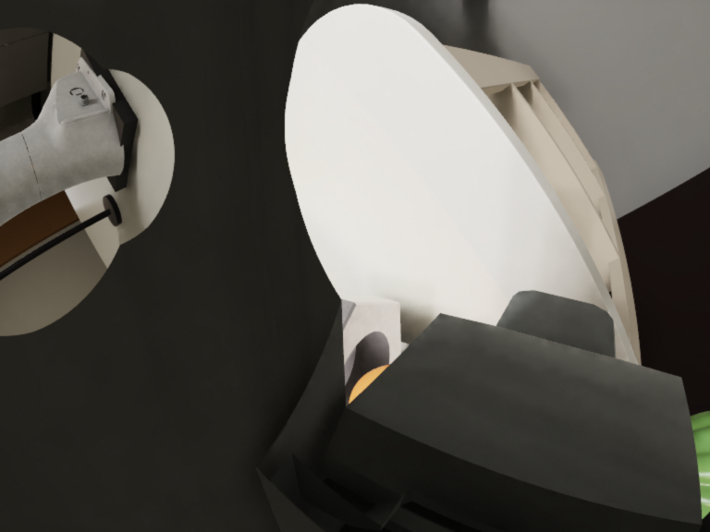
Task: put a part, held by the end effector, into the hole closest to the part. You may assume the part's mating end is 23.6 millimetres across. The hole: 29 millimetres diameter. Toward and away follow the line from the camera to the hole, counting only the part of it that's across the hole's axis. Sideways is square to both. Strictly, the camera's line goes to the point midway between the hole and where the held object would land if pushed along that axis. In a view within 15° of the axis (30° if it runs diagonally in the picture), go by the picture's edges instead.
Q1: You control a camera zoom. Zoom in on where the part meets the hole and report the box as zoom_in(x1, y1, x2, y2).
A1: zoom_in(190, 240, 430, 480)
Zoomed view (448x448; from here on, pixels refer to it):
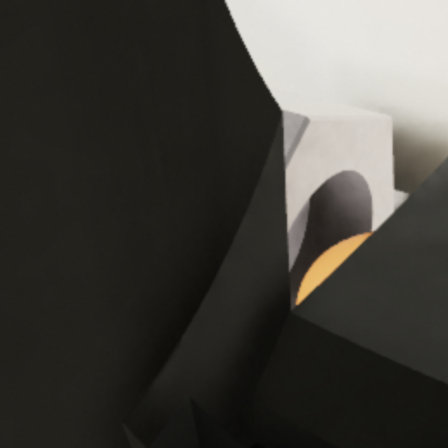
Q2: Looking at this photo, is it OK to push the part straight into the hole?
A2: No. Shift the part 3.5 mm up in the image and 12.8 mm farther from the camera. Then slide it straight in.
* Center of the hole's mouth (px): (325, 264)
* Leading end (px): (308, 285)
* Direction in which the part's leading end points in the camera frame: [-0.85, -0.17, 0.51]
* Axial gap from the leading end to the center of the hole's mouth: 4.7 mm
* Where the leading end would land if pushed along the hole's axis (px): (277, 273)
